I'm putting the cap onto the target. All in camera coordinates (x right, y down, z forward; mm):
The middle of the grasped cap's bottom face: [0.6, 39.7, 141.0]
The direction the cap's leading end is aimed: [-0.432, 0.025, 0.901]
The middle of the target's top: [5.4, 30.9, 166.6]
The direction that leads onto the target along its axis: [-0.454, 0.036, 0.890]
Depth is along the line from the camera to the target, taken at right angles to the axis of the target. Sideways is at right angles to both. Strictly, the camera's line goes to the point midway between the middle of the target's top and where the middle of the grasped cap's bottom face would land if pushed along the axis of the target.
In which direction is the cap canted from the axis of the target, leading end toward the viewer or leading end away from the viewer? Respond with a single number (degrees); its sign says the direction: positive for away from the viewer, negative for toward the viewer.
+1

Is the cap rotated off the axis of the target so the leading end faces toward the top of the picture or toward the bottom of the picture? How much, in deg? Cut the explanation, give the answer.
1° up

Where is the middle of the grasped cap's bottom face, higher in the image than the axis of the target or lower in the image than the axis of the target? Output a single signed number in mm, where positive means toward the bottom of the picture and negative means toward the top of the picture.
+14.9

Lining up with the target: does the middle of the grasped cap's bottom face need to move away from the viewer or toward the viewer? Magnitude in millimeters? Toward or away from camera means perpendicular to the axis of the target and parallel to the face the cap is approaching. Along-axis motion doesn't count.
11.0 mm away
